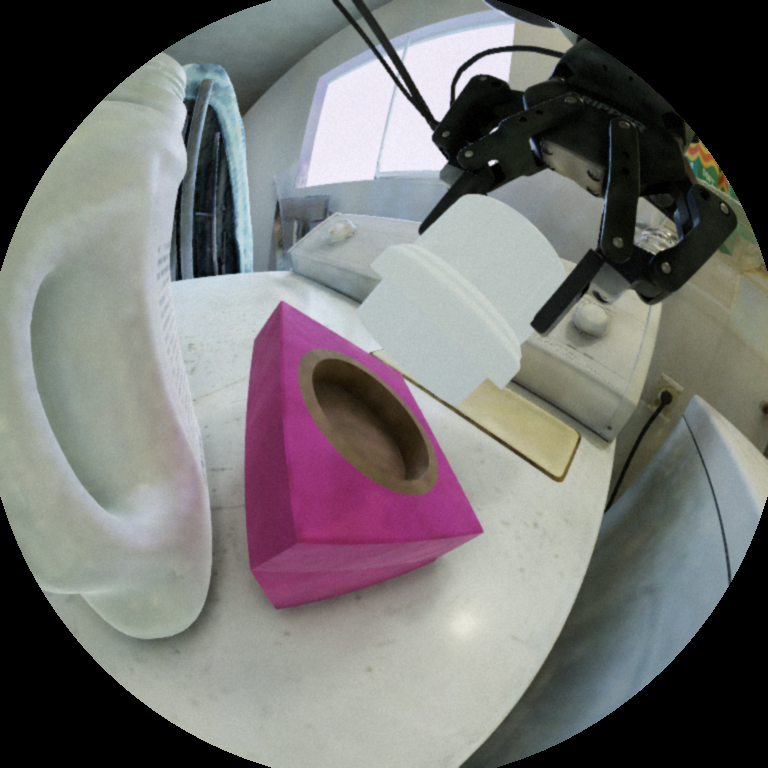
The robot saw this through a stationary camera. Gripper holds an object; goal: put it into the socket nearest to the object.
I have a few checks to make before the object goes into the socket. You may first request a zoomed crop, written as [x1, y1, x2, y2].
[210, 180, 540, 510]
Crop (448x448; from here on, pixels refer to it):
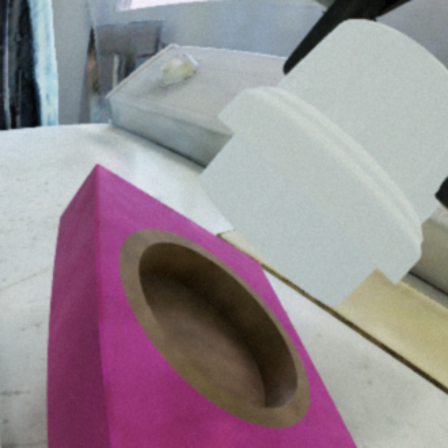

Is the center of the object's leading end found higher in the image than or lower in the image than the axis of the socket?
higher

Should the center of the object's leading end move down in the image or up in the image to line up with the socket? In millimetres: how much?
down, 7.8 mm

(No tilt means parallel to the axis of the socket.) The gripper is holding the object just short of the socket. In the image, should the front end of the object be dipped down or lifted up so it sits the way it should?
up

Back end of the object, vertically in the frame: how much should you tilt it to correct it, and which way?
2°, down

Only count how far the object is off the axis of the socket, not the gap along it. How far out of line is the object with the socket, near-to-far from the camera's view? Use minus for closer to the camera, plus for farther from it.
+15.1 mm

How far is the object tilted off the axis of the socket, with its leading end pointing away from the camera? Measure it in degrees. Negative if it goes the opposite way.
-2

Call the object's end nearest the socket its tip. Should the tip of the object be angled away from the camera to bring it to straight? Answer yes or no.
yes
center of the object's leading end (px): (271, 237)
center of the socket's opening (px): (225, 317)
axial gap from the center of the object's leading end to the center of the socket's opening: 22.9 mm
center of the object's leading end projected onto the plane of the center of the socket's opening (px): (222, 286)
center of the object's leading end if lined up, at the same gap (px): (282, 264)
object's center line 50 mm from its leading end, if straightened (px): (386, 124)
